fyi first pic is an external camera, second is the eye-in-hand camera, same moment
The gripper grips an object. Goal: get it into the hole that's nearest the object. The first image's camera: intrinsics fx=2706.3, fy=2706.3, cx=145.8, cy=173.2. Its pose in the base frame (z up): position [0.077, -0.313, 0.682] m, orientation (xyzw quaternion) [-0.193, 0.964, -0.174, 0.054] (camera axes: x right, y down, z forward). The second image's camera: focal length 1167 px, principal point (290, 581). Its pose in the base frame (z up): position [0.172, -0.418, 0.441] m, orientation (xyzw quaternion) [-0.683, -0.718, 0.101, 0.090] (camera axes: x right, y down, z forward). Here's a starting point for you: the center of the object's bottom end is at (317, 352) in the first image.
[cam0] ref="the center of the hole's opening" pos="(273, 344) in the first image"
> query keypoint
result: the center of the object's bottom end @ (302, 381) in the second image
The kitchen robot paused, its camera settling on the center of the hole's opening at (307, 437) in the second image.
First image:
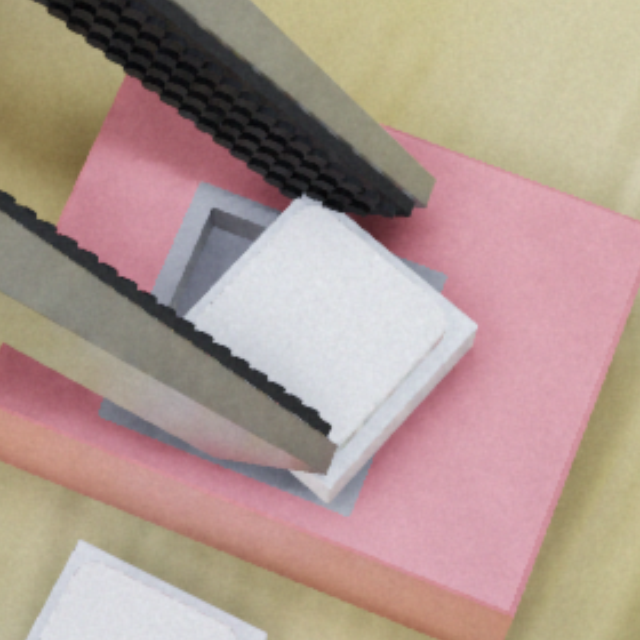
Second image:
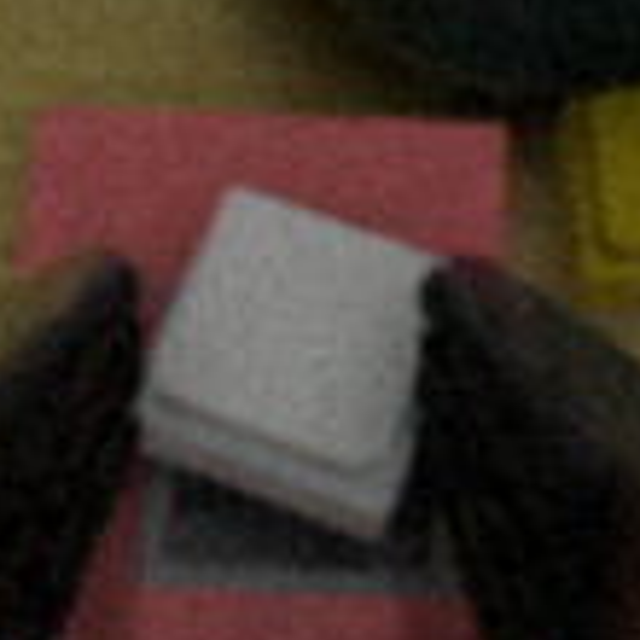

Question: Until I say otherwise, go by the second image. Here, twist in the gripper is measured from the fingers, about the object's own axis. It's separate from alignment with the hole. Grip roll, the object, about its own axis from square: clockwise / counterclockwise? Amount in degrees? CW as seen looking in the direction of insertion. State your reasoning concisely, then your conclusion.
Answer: Across its bottom, its midline runs from (182, 335) to (425, 427)
Square in the fingers, that would run from (171, 379) to (433, 383)
So it's rolled about 22° clockwise
Answer: 22° clockwise
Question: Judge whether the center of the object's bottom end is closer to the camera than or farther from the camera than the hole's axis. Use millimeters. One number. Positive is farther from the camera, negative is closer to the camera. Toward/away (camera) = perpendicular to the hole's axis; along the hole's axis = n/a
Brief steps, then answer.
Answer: The second image: bottom at (302, 381), hole at (307, 437)
The first image: bottom at (317, 352), hole at (273, 344)
Let g be the gap along the axis, d the offset away from the second image's camera, and s the offset to the right in the second image
s ≈ -0.6 mm
In the second image it looks 6.6 mm out along the axis: 0.38 g + 0.92 d + 0.01 s = 6.6
In the first image it looks -0.9 mm out along the axis: 0.3 g - 0.3 d - 0.91 s = -0.9
Solving: g = 1.7 mm, d = 6.5 mm
Answer: 6.5
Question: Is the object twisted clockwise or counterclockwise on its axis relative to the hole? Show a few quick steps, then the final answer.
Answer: Across its bottom, its midline runs from (182, 335) to (425, 427)
Matched to the hole, that would run from (171, 374) to (433, 387)
So it's rolled about 20° clockwise
Answer: clockwise
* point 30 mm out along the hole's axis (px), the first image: (274, 277)
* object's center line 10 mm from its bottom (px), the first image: (319, 332)
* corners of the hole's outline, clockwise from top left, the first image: (212, 206), (419, 286), (336, 489), (125, 404)
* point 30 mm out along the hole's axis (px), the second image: (308, 313)
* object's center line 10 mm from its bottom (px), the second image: (304, 341)
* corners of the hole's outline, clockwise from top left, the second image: (182, 309), (445, 320), (441, 573), (161, 560)
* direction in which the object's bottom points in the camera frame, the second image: [0.00, 0.27, 0.96]
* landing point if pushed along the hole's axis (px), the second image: (302, 387)
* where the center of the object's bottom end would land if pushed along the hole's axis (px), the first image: (317, 356)
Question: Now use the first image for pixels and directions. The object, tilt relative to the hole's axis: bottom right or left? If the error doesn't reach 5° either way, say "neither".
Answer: neither
